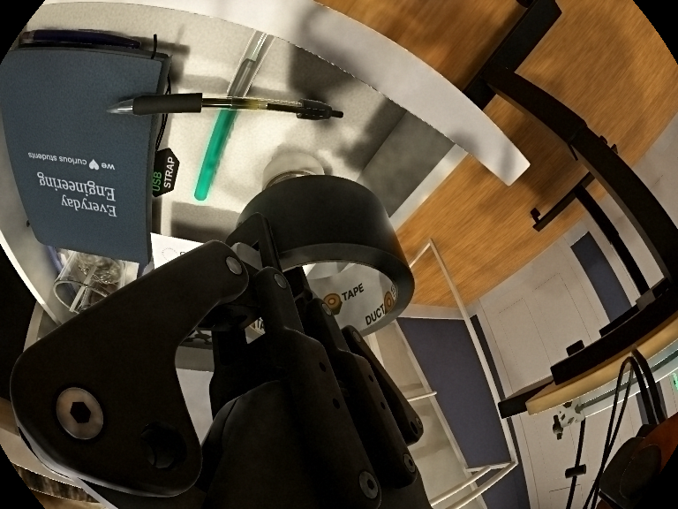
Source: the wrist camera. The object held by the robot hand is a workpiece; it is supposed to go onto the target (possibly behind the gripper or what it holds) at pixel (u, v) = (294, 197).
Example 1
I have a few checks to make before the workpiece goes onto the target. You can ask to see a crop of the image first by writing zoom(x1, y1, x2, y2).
zoom(200, 110, 430, 340)
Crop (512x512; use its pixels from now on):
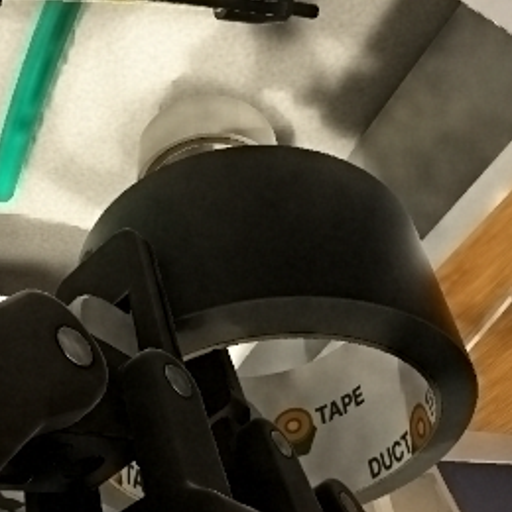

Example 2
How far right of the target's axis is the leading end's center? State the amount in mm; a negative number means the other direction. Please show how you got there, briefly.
Leading end at (251, 292), target at (210, 194)
Gap along the axis ≈ 40.7 mm
Pushed straight on, it lands at (238, 196)
Its miss has a component of 27.7 px right
Scale that way ≈ 3.12 px/mm
Offset = 27.7 / 3.12 = 8.9 mm
Answer: 8.9

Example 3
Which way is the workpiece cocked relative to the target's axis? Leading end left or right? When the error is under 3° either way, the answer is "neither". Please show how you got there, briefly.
Leading end at (251, 292)
30 mm back along its center line: (261, 381)
If it were straight, that would be at (264, 385)
The difference has a component of 2.3 px left
At about 4.06 px/mm, that's 2.3 / 4.06 = 0.6 mm
Its tail end leans asin(0.6 / 30) = 1° that way, so its leading end points right
Answer: neither

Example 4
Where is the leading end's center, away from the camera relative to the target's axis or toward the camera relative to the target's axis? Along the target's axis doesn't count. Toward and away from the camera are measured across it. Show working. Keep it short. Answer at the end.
Leading end at (251, 292), target at (210, 194)
Gap along the axis ≈ 40.7 mm
Pushed straight on, it lands at (238, 196)
Its miss has a component of 5.3 px away from the camera
Scale that way ≈ 2.33 px/mm
Offset = 5.3 / 2.33 = 2.3 mm
Answer: Away

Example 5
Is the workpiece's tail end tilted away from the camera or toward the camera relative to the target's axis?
Toward
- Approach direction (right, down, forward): [-0.17, -0.80, 0.58]
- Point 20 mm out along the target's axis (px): (213, 238)
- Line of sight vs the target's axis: 41°
